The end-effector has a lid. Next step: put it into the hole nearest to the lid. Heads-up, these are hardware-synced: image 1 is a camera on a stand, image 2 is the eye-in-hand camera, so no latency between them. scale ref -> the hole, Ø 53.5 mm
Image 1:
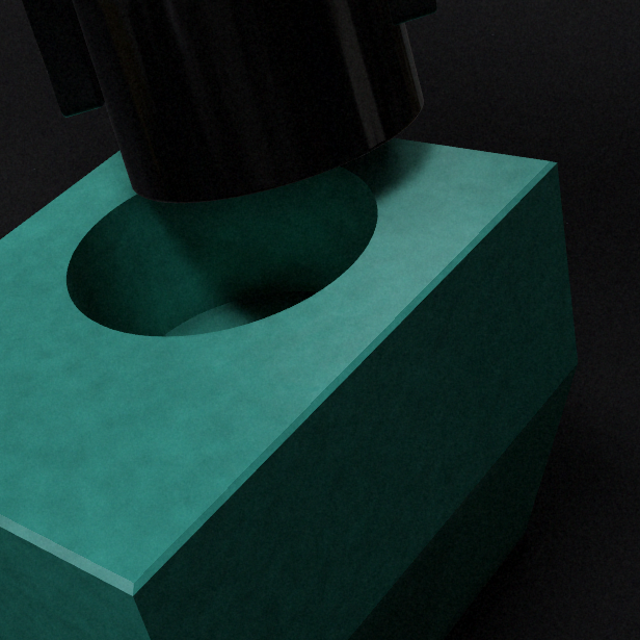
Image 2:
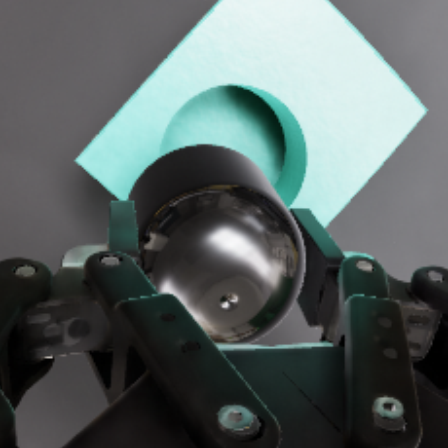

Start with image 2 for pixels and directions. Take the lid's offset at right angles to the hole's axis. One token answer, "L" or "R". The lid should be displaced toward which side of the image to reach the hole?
R
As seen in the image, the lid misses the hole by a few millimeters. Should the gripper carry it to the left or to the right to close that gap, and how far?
To the right, 12 mm
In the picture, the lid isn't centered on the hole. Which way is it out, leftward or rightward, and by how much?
Leftward, 12 mm
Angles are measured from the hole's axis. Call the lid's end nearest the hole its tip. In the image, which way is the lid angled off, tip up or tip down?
Tip up
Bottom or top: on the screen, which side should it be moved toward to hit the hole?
top
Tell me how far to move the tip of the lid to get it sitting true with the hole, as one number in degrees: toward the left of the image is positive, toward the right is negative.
-2.6°
